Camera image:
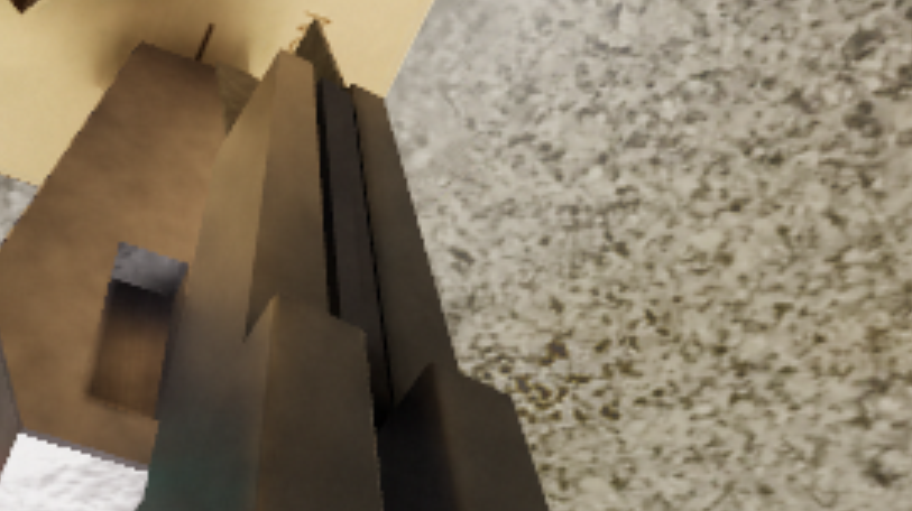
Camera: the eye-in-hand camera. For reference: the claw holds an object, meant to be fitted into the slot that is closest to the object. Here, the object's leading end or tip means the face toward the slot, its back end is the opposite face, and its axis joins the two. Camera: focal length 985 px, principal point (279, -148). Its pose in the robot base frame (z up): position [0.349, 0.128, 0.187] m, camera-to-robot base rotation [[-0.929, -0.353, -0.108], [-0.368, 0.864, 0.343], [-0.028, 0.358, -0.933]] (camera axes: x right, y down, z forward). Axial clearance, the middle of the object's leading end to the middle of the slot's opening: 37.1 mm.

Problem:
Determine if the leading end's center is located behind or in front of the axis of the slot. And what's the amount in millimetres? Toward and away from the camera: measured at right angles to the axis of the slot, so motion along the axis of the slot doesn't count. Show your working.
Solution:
Leading end at (254, 124), slot at (140, 323)
Gap along the axis ≈ 37.1 mm
Pushed straight in, it lands at (156, 334)
Its miss has a component of 2.2 px toward the viewer
Scale that way ≈ 5.94 px/mm
Offset = 2.2 / 5.94 = 0.4 mm
Answer: 0.4 mm in front
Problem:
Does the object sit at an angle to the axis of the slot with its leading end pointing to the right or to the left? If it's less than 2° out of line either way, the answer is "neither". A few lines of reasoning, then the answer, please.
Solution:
Leading end at (254, 124)
10 mm back along its center line: (294, 56)
If it were straight, that would be at (285, 59)
The difference has a component of 7.6 px to the right
At about 8.36 px/mm, that's 7.6 / 8.36 = 0.9 mm
Its back end leans asin(0.9 / 10) = 5° that way, so its leading end points to the left
Answer: Left
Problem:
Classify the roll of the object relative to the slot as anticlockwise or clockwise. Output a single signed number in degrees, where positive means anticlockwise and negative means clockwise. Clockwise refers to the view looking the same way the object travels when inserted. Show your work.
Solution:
Across its leading end, its midline runs from (221, 109) to (287, 139)
Matched to the slot, that would run from (221, 107) to (288, 140)
So it's rolled about 5° anticlockwise
Answer: 5
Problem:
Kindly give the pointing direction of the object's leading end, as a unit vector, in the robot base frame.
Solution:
[0.13, 0.97, 0.19]
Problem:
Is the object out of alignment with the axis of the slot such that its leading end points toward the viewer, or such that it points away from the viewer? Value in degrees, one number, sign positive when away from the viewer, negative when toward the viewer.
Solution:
-12
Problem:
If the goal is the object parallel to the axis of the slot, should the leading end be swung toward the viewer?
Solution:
No
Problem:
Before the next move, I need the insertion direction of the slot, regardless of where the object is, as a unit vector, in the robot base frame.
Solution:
[0.00, 1.00, 0.00]
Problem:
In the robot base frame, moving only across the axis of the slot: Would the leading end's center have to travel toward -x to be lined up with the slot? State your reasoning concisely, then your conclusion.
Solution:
Move to the right ≈ -2.6 mm, along [-0.98, 0.00, 0.20]
Move away from the viewer ≈ 0.4 mm, along [-0.20, 0.00, -0.98]
x: -2.6 × -0.98 + 0.4 × -0.2 = 2.5 mm
Answer: No
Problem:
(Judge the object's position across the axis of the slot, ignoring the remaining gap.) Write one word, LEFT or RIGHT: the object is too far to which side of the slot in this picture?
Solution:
RIGHT
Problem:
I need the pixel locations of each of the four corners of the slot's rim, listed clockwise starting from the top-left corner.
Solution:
(119, 240), (189, 263), (164, 423), (80, 396)
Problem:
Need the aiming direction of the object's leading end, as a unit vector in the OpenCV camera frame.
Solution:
[-0.49, 0.86, 0.15]
